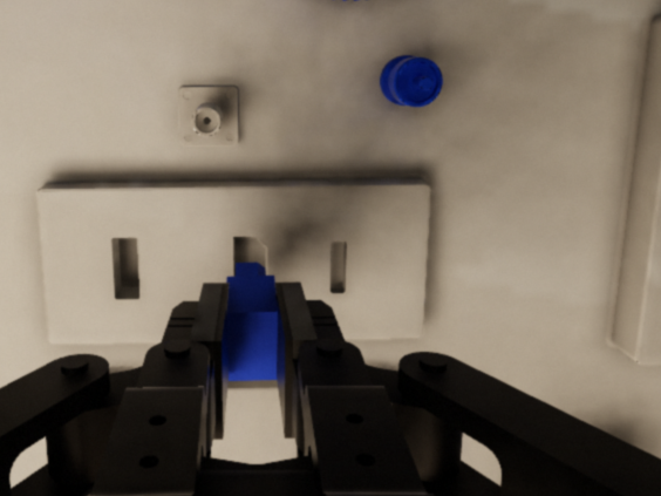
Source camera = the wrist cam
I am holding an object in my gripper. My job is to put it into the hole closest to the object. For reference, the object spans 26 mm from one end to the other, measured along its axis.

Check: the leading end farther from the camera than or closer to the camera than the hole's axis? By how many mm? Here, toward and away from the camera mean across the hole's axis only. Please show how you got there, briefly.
Leading end at (251, 287), hole at (250, 266)
Gap along the axis ≈ 12.0 mm
Pushed straight in, it lands at (250, 272)
Its miss has a component of 5.9 px farther from the camera
Scale that way ≈ 3.13 px/mm
Offset = 5.9 / 3.13 = 1.9 mm
=> farther, 1.9 mm
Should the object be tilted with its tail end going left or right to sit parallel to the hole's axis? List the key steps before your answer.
Leading end at (251, 287)
20 mm back along its center line: (252, 332)
If it were straight, that would be at (253, 316)
The difference has a component of 2.2 px left
At about 3.95 px/mm, that's 2.2 / 3.95 = 0.6 mm
Its tail end leans asin(0.6 / 20) = 2° that way, so its leading end points right
=> right
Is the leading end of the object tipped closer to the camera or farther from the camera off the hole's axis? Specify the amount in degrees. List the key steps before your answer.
Leading end at (251, 287)
20 mm back along its center line: (252, 332)
If it were straight, that would be at (253, 316)
The difference has a component of 16.1 px farther from the camera
At about 3.68 px/mm, that's 16.1 / 3.68 = 4.4 mm
Its tail end leans asin(4.4 / 20) = 13° that way, so its leading end points closer to the camera
=> closer, 13 degrees
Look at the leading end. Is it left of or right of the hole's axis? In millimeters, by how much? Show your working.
Leading end at (251, 287), hole at (250, 266)
Gap along the axis ≈ 12.0 mm
Pushed straight in, it lands at (250, 272)
Its miss has a component of 0.8 px left
Scale that way ≈ 3.3 px/mm
Offset = 0.8 / 3.3 = 0.2 mm
=> left, 0.2 mm
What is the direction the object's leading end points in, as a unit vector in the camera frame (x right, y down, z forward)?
[-0.01, -0.42, 0.91]
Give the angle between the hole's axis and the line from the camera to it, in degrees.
20 degrees
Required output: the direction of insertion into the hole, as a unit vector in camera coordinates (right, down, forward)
[-0.02, -0.20, 0.98]
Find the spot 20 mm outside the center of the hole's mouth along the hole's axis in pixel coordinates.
(252, 291)
